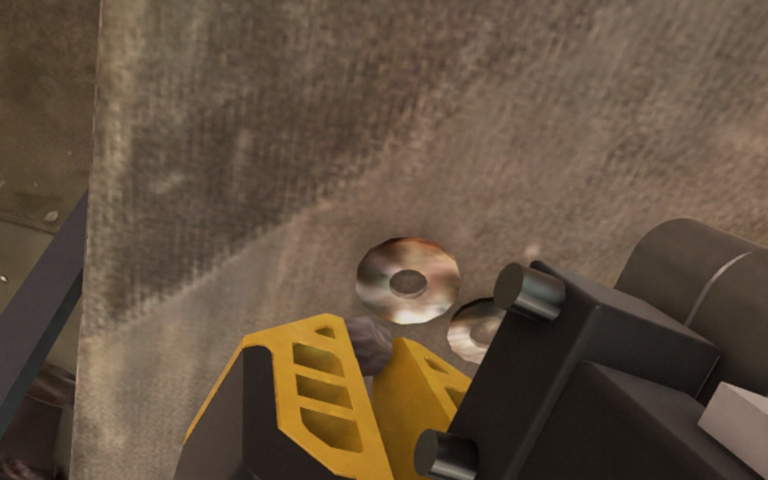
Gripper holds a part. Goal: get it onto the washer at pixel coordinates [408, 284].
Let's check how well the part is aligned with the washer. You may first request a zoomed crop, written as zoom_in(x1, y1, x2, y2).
zoom_in(240, 110, 550, 420)
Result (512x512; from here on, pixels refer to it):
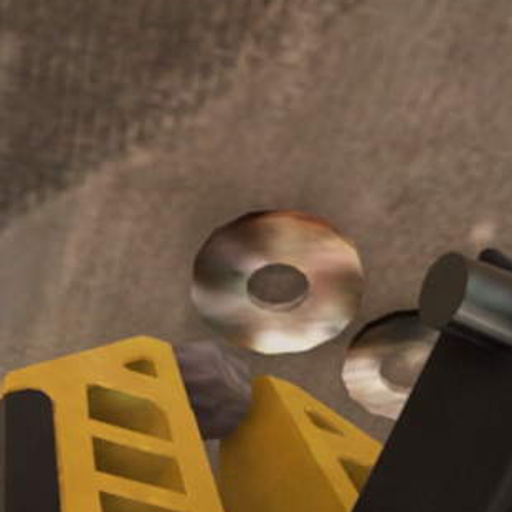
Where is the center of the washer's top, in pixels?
(277, 288)
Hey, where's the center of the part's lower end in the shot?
(193, 375)
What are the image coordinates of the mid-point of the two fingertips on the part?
(195, 378)
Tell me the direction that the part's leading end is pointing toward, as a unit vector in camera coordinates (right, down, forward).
[-0.05, -0.68, 0.74]
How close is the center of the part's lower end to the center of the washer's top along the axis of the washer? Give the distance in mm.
21.0 mm
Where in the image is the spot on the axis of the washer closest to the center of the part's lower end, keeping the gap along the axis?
(282, 376)
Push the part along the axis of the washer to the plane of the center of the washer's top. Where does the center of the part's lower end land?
(196, 287)
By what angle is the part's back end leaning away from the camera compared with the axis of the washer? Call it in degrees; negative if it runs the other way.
+6
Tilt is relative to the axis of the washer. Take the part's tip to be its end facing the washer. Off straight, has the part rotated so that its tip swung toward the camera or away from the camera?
Toward the camera
